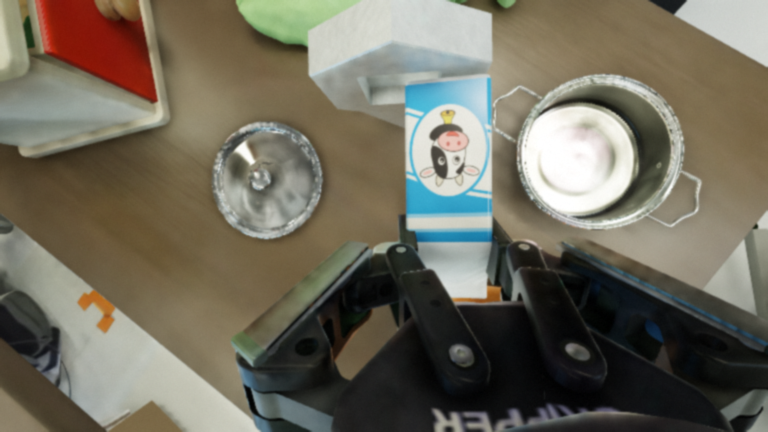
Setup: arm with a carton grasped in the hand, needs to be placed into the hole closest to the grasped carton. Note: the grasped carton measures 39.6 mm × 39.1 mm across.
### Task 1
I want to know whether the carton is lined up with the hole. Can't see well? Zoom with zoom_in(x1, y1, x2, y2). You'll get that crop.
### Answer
zoom_in(260, 0, 650, 390)
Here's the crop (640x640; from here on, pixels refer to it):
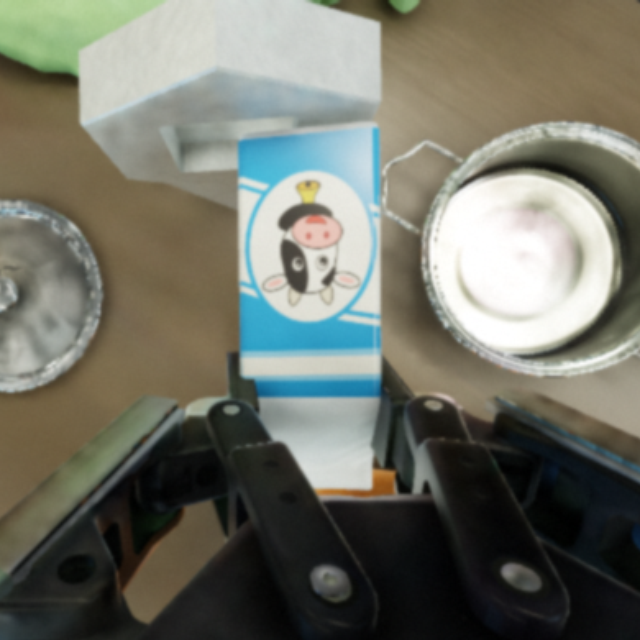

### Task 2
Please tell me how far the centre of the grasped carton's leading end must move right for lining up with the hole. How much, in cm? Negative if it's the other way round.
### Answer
-2.37

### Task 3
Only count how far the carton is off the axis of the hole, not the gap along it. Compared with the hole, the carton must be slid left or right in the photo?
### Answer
Left

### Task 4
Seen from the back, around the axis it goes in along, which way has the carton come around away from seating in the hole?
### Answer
Counterclockwise

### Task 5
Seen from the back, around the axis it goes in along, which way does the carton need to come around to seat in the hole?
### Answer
Clockwise

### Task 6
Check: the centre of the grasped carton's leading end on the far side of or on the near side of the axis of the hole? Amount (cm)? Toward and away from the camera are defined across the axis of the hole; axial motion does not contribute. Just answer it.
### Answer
0.10 cm to the near side

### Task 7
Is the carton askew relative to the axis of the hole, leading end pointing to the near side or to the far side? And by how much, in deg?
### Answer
1° to the far side

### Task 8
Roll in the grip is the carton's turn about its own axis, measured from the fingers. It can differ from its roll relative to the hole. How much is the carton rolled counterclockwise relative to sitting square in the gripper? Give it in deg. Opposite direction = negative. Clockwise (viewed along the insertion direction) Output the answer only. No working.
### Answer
+10

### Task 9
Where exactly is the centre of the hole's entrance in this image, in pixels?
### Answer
(231,148)

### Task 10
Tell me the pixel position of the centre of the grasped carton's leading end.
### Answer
(306,151)

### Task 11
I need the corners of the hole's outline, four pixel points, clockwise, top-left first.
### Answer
(156,126), (298,116), (292,165), (180,172)

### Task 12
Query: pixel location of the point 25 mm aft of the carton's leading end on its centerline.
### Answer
(307,230)

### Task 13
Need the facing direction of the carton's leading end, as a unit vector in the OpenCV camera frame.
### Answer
[-0.01, -1.00, 0.00]

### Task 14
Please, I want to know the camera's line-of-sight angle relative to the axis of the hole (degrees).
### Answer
69

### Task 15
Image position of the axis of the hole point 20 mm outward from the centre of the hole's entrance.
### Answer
(232,210)

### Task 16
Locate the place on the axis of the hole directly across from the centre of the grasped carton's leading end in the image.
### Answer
(231,157)

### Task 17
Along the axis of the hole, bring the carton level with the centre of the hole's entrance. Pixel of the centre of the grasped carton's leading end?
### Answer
(306,141)
